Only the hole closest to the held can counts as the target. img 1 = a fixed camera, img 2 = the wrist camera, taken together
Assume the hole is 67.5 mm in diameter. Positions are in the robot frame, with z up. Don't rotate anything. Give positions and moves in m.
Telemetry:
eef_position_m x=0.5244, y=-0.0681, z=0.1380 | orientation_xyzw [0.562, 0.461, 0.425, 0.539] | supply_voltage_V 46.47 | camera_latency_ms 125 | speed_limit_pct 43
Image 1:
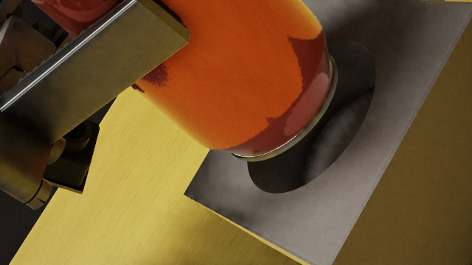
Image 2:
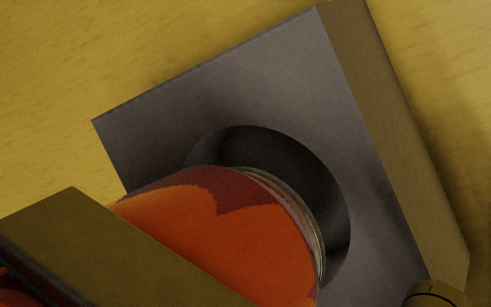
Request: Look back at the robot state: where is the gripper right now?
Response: x=0.5244, y=-0.0681, z=0.1380
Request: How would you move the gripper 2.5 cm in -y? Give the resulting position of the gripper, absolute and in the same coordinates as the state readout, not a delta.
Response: x=0.5244, y=-0.0931, z=0.1380
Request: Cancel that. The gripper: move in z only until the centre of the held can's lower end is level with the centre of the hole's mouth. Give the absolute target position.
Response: x=0.5244, y=-0.0681, z=0.1280
